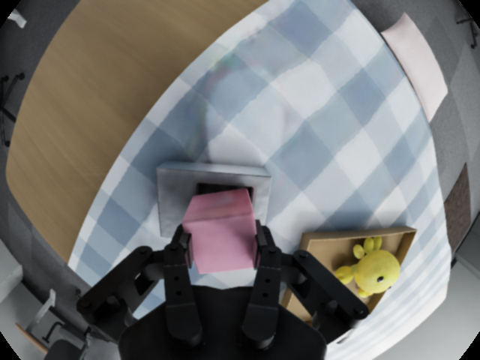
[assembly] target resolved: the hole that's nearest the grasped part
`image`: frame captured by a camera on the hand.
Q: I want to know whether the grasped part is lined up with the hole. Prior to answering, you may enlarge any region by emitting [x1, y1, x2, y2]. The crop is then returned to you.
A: [180, 160, 280, 260]
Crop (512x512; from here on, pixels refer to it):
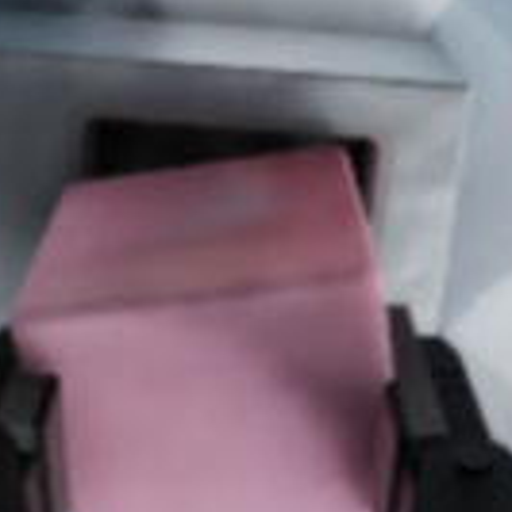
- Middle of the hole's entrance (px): (222, 261)
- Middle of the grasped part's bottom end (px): (225, 286)
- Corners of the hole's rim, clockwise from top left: (83, 115), (380, 138), (348, 388), (81, 368)
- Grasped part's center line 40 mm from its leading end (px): (222, 411)
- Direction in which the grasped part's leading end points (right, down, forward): [-0.06, -0.28, 0.96]
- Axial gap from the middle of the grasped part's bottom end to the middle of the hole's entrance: 0.7 mm
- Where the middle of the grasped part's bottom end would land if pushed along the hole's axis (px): (226, 285)
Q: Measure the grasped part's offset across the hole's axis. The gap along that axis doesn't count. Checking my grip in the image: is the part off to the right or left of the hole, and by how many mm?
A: Right, 1.1 mm
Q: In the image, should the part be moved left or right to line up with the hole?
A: Left
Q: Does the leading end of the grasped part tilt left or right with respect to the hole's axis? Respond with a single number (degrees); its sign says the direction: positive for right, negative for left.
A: -1.3
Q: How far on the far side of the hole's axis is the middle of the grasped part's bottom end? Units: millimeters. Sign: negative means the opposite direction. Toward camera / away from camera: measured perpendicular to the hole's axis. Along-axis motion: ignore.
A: 4.7
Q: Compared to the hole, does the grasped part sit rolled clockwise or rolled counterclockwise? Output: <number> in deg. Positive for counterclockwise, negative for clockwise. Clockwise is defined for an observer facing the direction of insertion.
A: 13.2
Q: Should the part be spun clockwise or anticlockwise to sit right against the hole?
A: clockwise
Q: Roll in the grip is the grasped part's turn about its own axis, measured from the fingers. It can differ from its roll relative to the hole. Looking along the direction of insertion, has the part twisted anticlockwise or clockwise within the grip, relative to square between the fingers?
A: anticlockwise
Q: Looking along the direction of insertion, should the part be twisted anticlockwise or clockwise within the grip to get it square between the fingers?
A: clockwise
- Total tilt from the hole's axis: 1.4°
